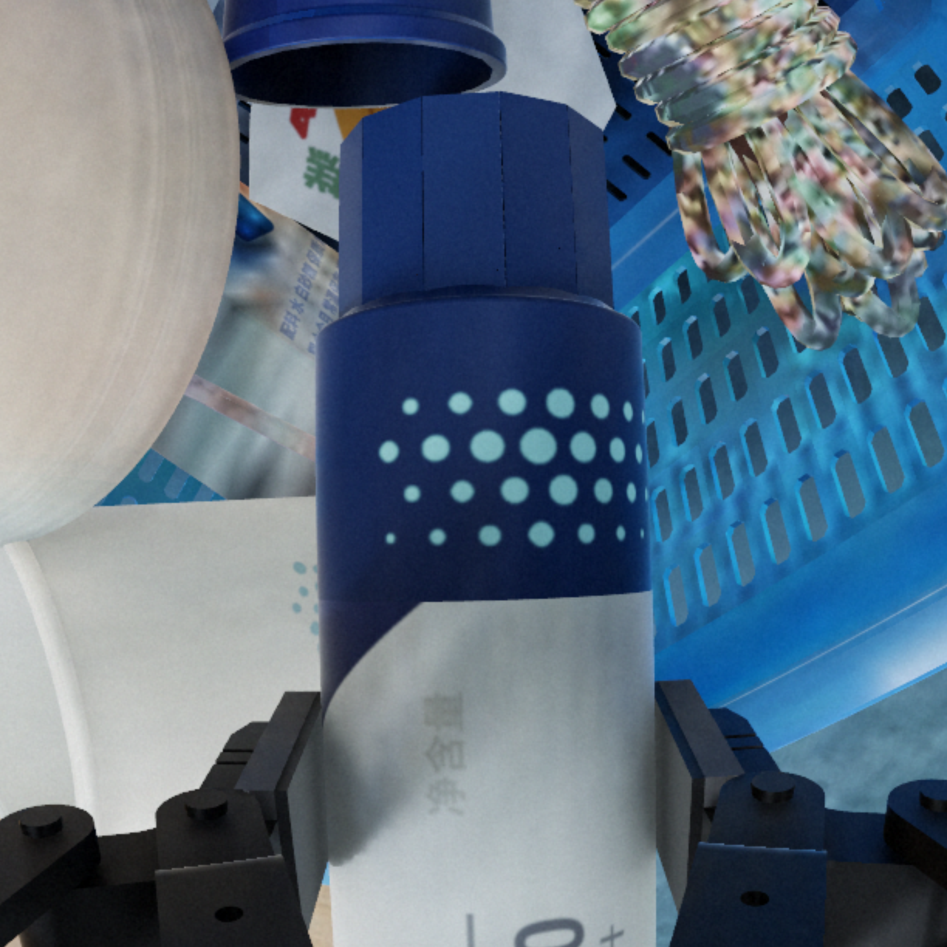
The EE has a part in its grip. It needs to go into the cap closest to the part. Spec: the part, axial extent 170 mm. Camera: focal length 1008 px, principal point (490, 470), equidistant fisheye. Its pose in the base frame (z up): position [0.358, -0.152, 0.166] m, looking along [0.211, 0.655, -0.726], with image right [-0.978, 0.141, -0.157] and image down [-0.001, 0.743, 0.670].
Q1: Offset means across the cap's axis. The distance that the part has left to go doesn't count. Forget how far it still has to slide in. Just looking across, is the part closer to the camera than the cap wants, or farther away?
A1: closer
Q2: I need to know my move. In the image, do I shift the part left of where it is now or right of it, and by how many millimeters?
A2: Left of it, 18.0 mm
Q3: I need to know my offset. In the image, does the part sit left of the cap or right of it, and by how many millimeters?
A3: Right of it, 18.0 mm
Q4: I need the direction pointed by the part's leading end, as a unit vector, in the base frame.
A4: [0.05, -0.68, -0.73]
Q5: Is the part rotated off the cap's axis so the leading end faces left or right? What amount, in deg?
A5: Right, 1°
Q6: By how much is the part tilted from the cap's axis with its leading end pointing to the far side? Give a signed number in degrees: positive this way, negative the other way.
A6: 14
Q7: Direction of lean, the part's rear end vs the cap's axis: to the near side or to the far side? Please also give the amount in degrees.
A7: Near side, 14°
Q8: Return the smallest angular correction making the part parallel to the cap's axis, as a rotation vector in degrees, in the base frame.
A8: [-14, 1, -2]
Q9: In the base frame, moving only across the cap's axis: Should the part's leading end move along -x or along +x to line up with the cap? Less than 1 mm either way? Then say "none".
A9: +x
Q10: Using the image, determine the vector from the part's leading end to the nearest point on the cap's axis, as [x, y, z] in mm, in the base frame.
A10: [18.0, -1.5, 2.2]
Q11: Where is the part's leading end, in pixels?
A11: (473, 148)
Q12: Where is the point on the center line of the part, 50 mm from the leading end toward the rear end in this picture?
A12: (481, 464)
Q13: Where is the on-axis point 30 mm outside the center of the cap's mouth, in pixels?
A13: (362, 261)
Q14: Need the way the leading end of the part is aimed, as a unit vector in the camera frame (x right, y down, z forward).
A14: [-0.03, -1.00, 0.09]
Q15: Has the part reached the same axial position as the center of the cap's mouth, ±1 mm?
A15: No
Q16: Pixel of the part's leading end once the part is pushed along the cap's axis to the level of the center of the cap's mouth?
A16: (470, 71)
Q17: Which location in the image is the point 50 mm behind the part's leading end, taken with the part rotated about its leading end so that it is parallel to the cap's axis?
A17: (483, 462)
